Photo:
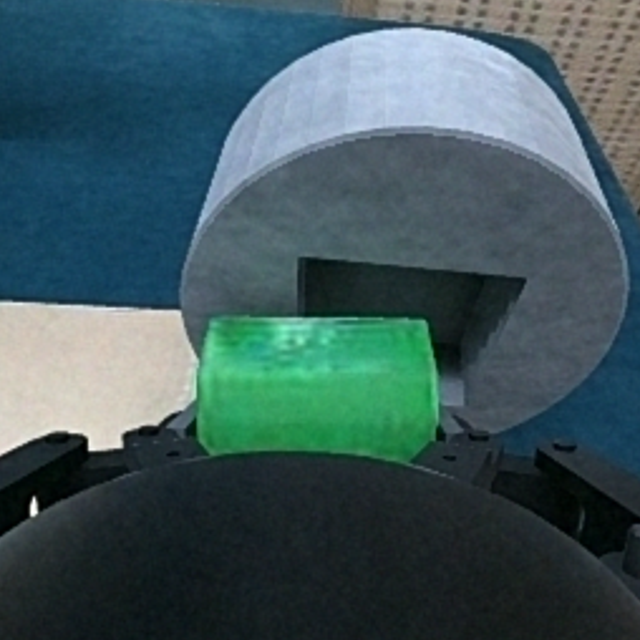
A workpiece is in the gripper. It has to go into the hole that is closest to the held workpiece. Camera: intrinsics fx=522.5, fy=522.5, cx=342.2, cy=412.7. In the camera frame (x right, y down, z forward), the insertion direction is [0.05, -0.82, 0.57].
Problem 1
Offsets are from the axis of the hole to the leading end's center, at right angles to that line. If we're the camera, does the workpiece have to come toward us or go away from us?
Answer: toward us
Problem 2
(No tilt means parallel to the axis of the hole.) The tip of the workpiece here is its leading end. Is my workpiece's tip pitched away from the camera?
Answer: Yes.
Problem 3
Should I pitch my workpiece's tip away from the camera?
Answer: No.
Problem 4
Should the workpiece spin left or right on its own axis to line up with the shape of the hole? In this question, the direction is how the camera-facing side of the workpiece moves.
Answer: Right
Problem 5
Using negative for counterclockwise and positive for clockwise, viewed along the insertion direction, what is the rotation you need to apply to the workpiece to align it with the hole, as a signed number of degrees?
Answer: +3°
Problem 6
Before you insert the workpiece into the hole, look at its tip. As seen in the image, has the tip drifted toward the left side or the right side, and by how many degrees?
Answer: The left side, 4 degrees
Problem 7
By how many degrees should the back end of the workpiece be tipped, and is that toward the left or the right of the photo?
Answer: 4°, toward the left.
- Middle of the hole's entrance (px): [395, 343]
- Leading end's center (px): [319, 392]
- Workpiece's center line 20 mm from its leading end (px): [318, 437]
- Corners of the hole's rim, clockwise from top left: [297, 256], [527, 278], [466, 407], [296, 392]
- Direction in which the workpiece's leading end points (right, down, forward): [-0.02, -0.72, 0.70]
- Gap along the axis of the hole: 10.4 mm
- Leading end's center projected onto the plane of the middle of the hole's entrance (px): [321, 368]
